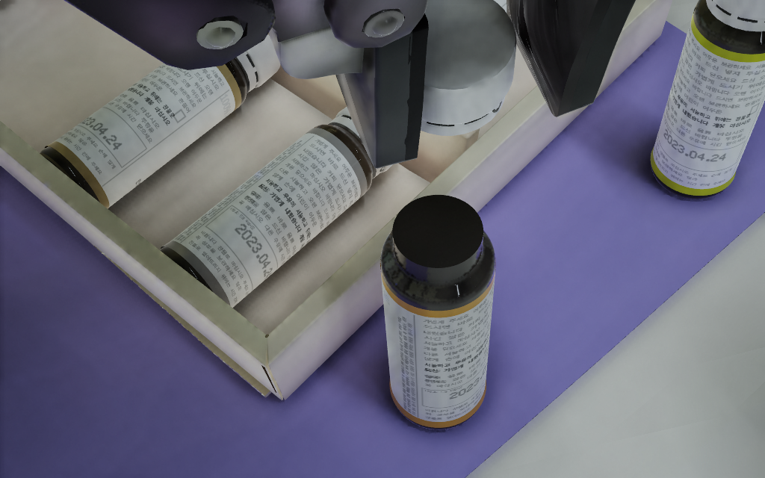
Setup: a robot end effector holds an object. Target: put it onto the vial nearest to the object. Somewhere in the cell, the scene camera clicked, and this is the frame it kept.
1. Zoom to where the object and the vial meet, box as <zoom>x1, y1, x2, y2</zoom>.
<zoom>260, 20, 600, 360</zoom>
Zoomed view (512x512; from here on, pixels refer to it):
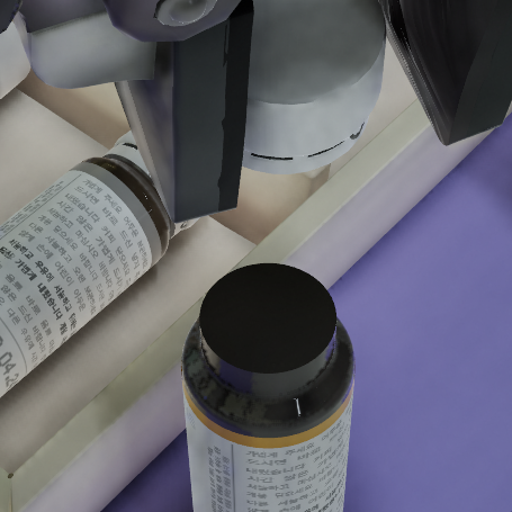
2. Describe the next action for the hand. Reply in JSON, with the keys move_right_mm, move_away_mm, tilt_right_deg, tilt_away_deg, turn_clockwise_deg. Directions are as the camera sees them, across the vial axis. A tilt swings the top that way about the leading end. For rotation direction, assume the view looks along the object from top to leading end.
{"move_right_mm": -1.3, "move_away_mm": -4.9, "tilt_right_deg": -2, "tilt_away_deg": 8, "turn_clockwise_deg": 0}
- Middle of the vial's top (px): (267, 316)
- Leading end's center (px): (281, 99)
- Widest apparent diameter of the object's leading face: 181 px
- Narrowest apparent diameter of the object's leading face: 146 px
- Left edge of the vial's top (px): (198, 315)
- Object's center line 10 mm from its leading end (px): (284, 44)
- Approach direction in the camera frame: [0.04, 0.58, 0.81]
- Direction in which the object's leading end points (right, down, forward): [0.02, 0.46, 0.89]
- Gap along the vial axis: 36 mm
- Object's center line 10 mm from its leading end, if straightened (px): (282, 34)
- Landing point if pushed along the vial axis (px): (278, 287)
